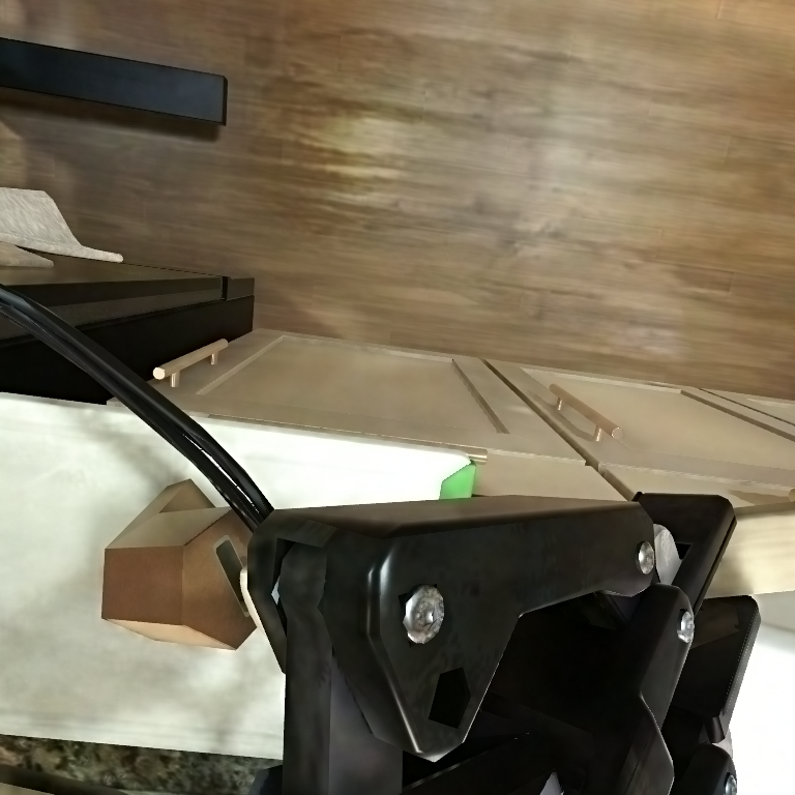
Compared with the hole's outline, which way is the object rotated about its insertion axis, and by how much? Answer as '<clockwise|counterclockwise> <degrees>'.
clockwise 4
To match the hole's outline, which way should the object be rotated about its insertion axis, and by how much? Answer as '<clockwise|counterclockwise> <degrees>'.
counterclockwise 4
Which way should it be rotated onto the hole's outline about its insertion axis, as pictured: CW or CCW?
CCW
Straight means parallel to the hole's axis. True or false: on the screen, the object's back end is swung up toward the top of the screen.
True
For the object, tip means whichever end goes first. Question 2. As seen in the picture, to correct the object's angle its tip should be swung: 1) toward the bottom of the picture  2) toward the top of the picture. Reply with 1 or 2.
2
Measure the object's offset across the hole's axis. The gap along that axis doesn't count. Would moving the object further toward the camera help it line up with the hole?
No
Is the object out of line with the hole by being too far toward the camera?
Yes
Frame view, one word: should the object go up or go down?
up
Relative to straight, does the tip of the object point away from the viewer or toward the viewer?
toward
